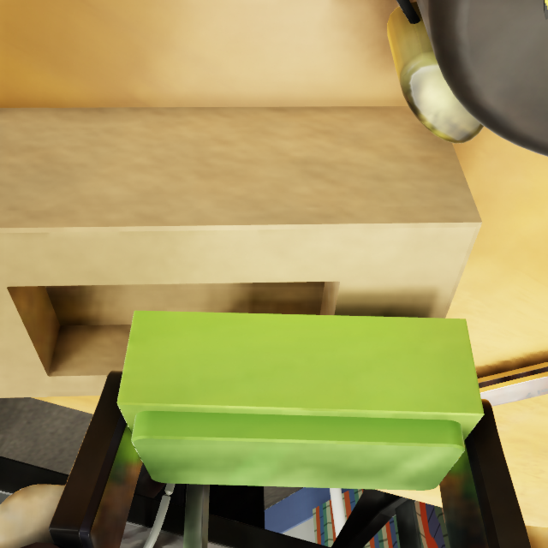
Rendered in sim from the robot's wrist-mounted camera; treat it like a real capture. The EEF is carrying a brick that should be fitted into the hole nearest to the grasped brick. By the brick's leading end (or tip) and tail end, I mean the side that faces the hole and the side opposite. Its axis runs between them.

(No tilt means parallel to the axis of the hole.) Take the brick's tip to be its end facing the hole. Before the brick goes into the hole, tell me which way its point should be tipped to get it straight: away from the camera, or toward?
Away
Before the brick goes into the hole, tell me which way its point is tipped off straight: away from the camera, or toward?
Toward
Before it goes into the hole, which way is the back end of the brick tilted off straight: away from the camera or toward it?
The back end is tilted 6° away from the camera.
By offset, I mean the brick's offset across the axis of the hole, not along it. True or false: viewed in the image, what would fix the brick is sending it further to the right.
False
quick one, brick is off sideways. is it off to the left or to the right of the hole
to the right
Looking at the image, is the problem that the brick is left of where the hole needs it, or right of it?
It's right of it.
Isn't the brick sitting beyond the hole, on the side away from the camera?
Yes
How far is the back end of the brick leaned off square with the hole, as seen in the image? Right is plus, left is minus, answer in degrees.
-4°
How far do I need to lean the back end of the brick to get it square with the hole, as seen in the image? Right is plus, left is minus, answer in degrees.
4°
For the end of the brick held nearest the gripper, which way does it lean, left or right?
left
